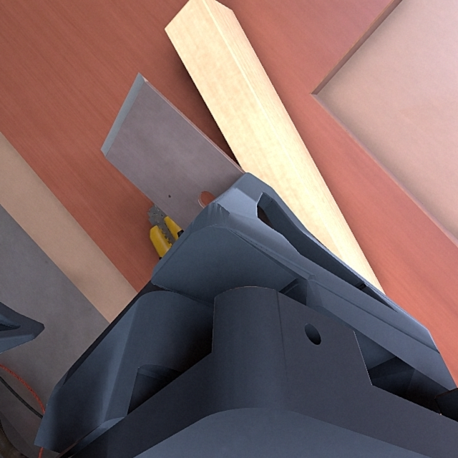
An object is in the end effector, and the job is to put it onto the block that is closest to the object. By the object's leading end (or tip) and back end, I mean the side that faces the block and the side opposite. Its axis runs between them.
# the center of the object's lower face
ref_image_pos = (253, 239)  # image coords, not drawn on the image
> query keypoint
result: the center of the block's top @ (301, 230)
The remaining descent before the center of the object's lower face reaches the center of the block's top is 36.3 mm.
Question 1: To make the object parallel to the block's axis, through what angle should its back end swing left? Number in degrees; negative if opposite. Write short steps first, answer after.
Leading end at (253, 239)
10 mm back along its center line: (247, 249)
If it were straight, that would be at (244, 247)
The difference has a component of 2.3 px right
At about 2.17 px/mm, that's 2.3 / 2.17 = 1.1 mm
Its back end leans asin(1.1 / 10) = 6° that way, so its leading end points left
=> 6

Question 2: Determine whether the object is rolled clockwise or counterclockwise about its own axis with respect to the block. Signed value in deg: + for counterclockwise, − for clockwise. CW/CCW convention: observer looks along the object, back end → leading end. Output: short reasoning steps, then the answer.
Across its leading end, its midline runs from (118, 114) to (387, 364)
Matched to the block, that would run from (147, 73) to (341, 378)
So it's rolled about 16° counterclockwise
=> 16

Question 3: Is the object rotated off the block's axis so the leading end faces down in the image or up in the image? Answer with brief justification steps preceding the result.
Leading end at (253, 239)
10 mm back along its center line: (247, 249)
If it were straight, that would be at (244, 247)
The difference has a component of 1.4 px down in the image
At about 2.13 px/mm, that's 1.4 / 2.13 = 0.7 mm
Its back end leans asin(0.7 / 10) = 4° that way, so its leading end points up in the image
=> Up

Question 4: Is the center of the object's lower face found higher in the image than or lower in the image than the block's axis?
Higher

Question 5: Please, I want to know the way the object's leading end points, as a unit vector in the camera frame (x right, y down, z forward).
[0.35, -0.39, 0.85]

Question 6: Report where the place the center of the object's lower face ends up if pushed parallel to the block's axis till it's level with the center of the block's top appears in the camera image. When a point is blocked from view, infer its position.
(278, 217)
